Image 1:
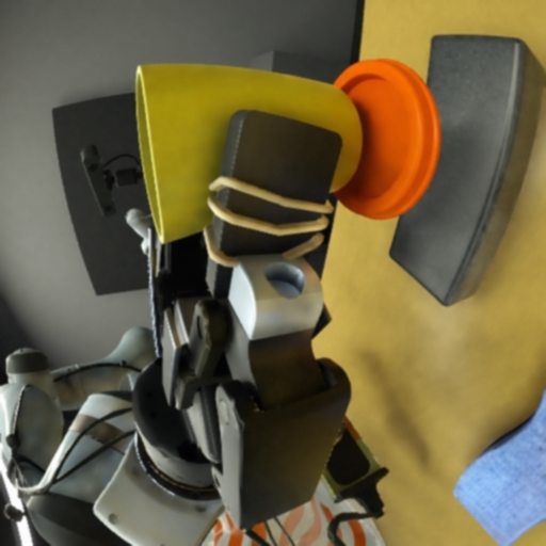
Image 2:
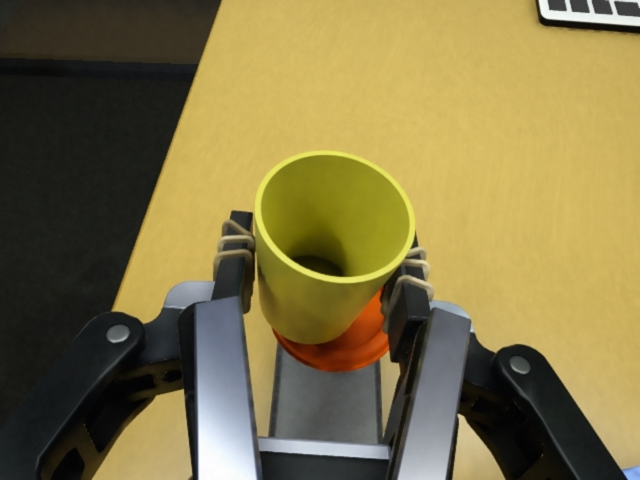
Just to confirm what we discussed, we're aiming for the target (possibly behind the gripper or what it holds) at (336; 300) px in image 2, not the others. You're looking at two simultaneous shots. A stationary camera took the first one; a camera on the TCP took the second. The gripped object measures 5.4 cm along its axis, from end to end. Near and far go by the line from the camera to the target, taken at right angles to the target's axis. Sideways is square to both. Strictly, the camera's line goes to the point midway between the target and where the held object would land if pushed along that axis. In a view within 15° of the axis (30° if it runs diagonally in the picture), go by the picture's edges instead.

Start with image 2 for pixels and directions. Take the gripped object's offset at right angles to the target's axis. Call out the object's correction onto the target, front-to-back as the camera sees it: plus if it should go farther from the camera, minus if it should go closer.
+3 mm
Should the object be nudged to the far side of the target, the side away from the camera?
Yes
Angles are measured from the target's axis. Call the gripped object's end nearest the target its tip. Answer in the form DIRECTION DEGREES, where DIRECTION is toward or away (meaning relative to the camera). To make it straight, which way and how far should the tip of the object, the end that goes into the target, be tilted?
toward 2
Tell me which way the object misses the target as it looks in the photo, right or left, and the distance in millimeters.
Left, 10 millimeters
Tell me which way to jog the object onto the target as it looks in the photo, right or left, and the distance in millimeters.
Right, 10 millimeters
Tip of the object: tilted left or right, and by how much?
Left by 10°
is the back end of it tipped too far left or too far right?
right
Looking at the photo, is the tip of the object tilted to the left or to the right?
To the left.
